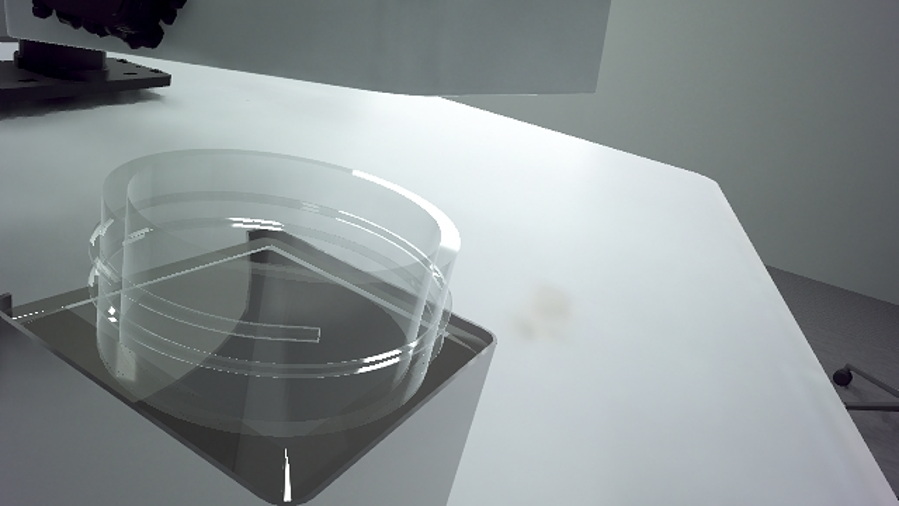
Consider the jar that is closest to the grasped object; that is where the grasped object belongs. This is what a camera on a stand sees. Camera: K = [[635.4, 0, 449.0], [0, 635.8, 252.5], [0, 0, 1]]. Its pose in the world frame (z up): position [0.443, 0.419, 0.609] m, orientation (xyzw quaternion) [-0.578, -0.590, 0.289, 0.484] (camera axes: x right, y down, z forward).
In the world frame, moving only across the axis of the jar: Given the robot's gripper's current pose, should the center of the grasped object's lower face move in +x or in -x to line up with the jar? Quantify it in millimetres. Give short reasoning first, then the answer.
Move right ≈ -3.2 mm, along [-0.01, 1.00, 0.00]
Move away from the camera ≈ 0.7 mm, along [-1.00, -0.01, 0.00]
x: -3.2 × -0.01 + 0.7 × -1.0 = -0.7 mm
So: -x, 0.7 mm
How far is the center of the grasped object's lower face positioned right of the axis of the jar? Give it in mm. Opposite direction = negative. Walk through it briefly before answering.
Leading end at (341,68), jar at (295,203)
Gap along the axis ≈ 21.3 mm
Pushed straight on, it lands at (316,208)
Its miss has a component of 21.7 px right
Scale that way ≈ 6.71 px/mm
Offset = 21.7 / 6.71 = 3.2 mm
So: 3.2
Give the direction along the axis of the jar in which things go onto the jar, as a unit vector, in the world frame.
[0.00, 0.00, -1.00]
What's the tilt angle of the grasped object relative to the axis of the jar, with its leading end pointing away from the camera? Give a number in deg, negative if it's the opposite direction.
-6
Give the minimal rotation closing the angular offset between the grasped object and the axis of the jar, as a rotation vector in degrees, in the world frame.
[-7, 5, 0]
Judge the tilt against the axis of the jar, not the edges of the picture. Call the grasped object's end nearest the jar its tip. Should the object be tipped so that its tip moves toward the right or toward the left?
Its tip should move toward the left.
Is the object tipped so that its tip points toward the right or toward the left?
Its tip points toward the right.
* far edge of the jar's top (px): (305,157)
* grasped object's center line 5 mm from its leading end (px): (343,31)
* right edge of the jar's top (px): (458,232)
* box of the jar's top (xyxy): [101, 148, 460, 284]
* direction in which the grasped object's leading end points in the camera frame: [-0.11, 0.95, 0.30]
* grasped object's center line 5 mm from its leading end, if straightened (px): (347,32)
